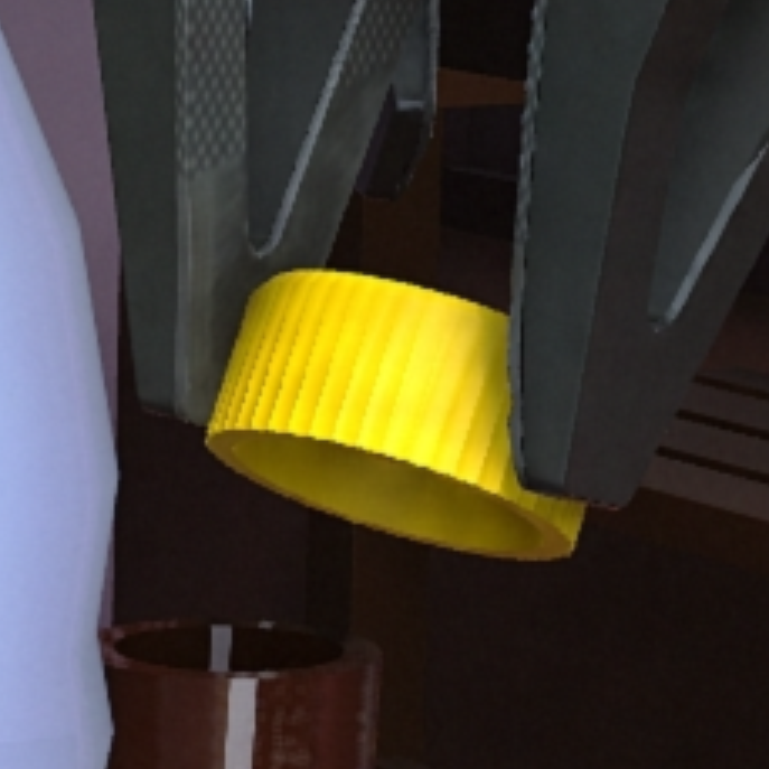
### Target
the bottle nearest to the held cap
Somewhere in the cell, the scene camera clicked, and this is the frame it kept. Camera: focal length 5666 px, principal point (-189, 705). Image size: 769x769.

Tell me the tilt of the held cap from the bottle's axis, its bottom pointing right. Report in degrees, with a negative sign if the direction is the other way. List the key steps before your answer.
Bottom at (388, 495)
10 mm back along its center line: (424, 380)
If it were straight, that would be at (392, 373)
The difference has a component of 32.7 px right
At about 12.36 px/mm, that's 32.7 / 12.36 = 2.6 mm
Its tail end leans asin(2.6 / 10) = 15° that way, so its bottom points left
Final answer: -15
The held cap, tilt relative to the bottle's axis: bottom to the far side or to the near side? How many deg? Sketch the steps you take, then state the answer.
If it were straight, the held cap would be seen about 80° from end-on
It's seen about 101° from end-on
Its tail end leans 101 - 80 = 21° to the far side, so its bottom points to the near side
Final answer: near side, 21°
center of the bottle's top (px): (228, 648)
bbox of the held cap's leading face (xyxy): [205, 428, 572, 560]
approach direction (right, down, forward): [-0.01, 0.98, 0.21]
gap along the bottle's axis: 13.5 mm
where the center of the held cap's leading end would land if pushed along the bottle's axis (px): (383, 657)
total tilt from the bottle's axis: 26°
